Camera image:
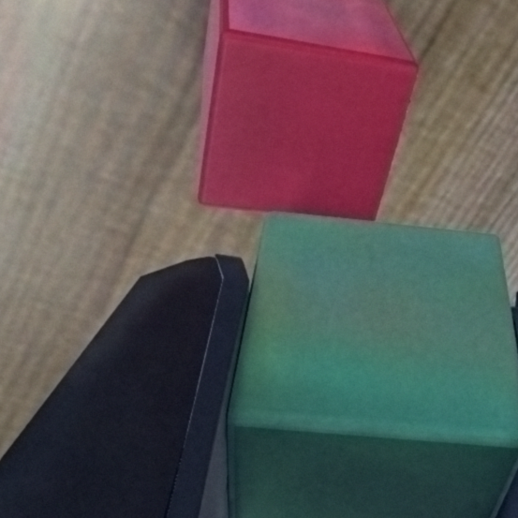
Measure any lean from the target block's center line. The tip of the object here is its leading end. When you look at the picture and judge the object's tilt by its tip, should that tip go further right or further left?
The tip should go further left.

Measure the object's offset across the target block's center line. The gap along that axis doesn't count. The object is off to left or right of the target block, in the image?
Right

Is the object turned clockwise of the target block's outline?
No.

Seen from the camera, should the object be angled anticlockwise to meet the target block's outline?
No

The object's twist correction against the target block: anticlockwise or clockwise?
The twist correction is clockwise.

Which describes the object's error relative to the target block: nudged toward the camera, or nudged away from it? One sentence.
It's nudged away from the camera.

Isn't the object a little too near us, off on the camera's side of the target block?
No

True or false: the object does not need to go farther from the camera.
True

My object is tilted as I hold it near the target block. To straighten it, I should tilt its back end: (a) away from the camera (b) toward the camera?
b

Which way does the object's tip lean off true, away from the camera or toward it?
Toward
